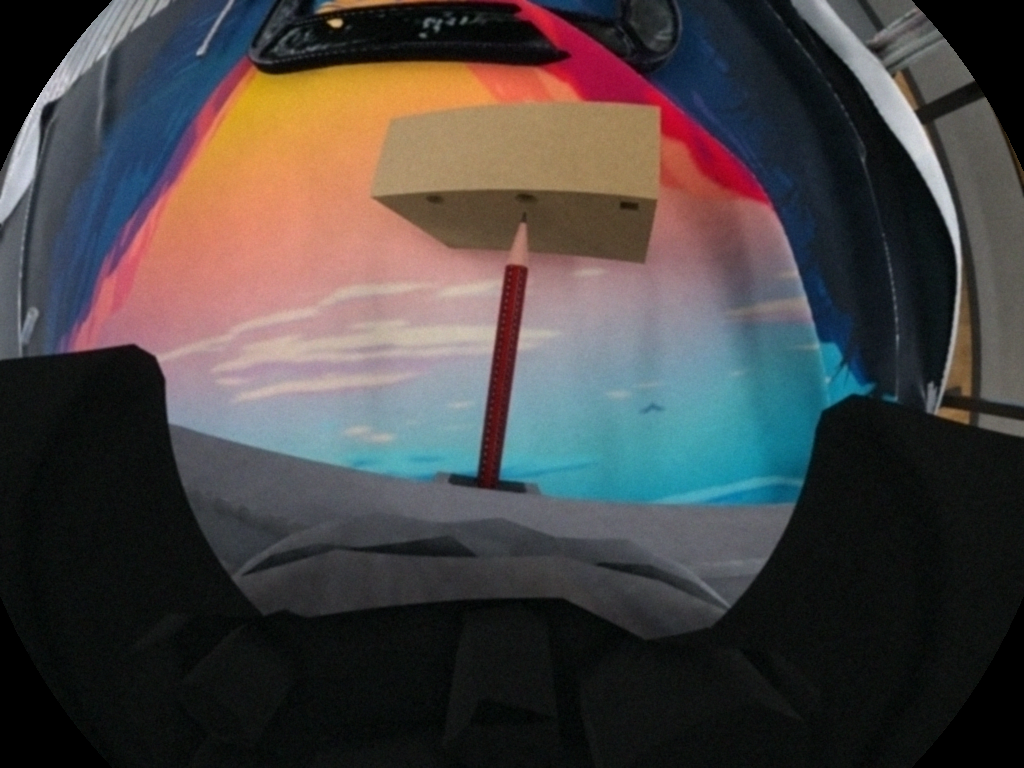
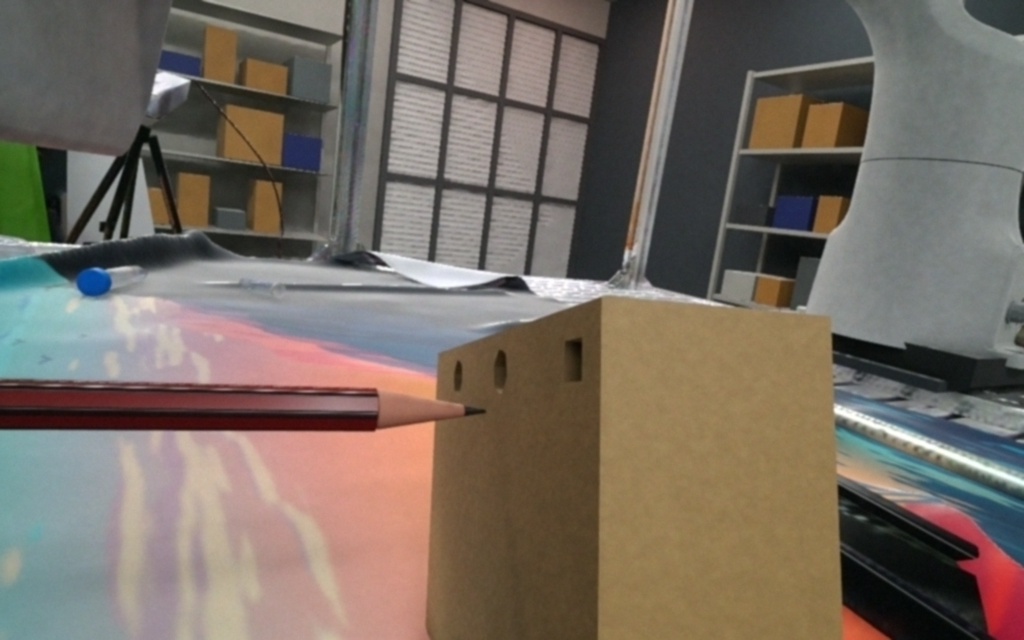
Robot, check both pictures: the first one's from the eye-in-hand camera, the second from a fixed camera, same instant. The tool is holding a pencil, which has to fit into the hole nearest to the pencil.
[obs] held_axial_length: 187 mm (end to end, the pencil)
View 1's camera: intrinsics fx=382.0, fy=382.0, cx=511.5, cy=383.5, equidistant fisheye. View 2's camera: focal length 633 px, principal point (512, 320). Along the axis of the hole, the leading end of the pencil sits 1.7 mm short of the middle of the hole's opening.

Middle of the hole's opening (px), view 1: (526, 199)
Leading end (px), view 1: (524, 212)
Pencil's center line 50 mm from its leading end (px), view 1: (503, 363)
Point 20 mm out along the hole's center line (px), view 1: (517, 259)
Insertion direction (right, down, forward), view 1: [0.14, -0.99, -0.07]
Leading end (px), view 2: (486, 411)
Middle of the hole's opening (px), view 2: (500, 371)
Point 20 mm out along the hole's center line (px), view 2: (384, 365)
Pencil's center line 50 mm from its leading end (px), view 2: (167, 406)
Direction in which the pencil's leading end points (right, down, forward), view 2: [0.95, 0.06, 0.31]
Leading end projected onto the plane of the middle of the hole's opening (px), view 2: (495, 411)
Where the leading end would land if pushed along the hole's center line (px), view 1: (525, 207)
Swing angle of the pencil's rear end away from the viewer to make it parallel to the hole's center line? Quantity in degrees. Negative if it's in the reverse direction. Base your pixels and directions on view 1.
-1
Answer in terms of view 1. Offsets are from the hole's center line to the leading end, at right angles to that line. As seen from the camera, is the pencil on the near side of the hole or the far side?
far
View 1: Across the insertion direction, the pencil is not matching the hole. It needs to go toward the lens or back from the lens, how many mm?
Toward the lens, 7.3 mm.
